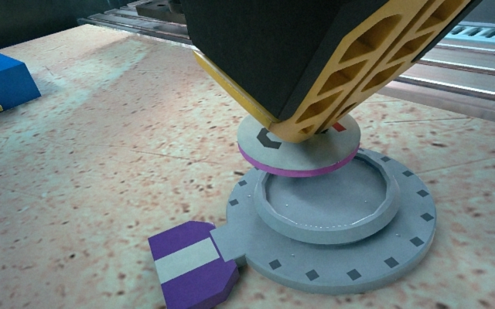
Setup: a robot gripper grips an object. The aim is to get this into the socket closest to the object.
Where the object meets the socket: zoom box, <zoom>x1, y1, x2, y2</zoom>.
<zoom>150, 39, 420, 309</zoom>
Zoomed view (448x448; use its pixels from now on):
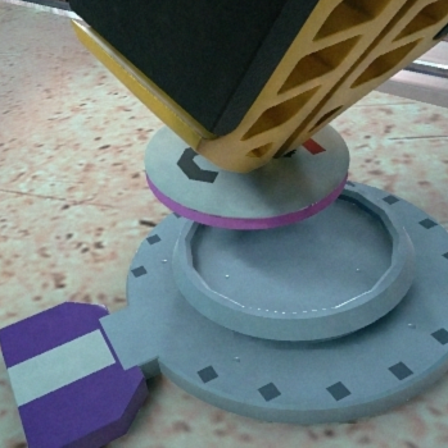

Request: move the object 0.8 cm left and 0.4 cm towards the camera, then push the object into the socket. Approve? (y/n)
No. That move goes the wrong way. Swing the object's rear end 5 degrees left and 4 degrees away from the camera, pivoting on its leading end. Shift the object 0.8 cm right and 0.4 cm towards the camera. Then guide it straight in.

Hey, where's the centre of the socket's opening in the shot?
(288, 237)

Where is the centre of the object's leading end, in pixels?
(244, 164)

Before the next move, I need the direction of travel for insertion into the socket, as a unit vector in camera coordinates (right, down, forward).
[0.15, 0.82, 0.55]

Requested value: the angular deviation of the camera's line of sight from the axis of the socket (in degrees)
51

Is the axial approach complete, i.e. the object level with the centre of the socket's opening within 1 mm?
No

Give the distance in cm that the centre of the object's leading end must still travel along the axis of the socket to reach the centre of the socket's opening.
1.6 cm

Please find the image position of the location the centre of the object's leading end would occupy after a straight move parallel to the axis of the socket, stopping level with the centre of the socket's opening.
(250, 228)

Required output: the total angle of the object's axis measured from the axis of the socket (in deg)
6
